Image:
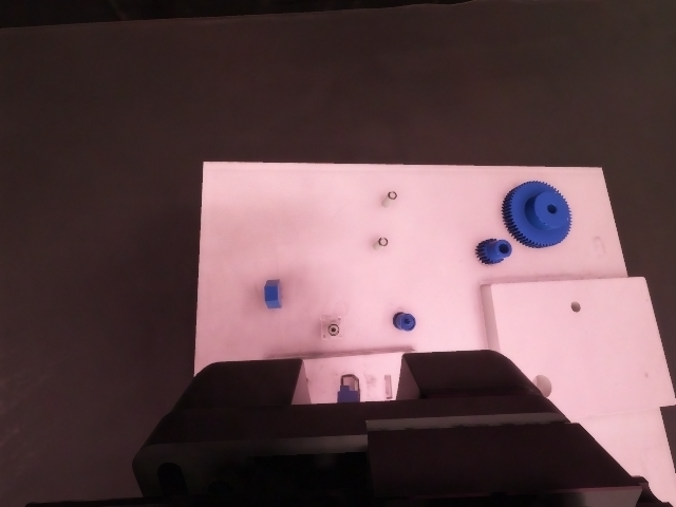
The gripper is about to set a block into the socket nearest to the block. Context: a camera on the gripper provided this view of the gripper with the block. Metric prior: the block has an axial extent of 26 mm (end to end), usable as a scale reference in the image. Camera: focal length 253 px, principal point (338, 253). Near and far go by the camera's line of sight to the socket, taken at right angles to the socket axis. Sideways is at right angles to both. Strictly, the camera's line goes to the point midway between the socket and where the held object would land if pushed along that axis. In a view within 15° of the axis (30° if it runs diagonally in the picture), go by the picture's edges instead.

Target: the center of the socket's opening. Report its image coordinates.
(350, 390)
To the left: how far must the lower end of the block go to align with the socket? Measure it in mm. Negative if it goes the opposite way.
-4.1
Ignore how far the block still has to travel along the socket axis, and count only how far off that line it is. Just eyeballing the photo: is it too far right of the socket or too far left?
It's too far left.
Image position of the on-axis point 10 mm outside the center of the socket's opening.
(353, 395)
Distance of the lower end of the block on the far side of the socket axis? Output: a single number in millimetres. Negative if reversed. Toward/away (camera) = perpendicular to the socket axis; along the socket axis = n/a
-6.3
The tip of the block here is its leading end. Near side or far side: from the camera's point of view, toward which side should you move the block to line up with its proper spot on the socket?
Far side
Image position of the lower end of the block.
(347, 399)
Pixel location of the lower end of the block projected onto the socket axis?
(357, 406)
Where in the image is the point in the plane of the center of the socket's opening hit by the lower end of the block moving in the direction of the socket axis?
(342, 384)
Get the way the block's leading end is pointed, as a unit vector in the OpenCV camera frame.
[0.00, 0.05, 1.00]
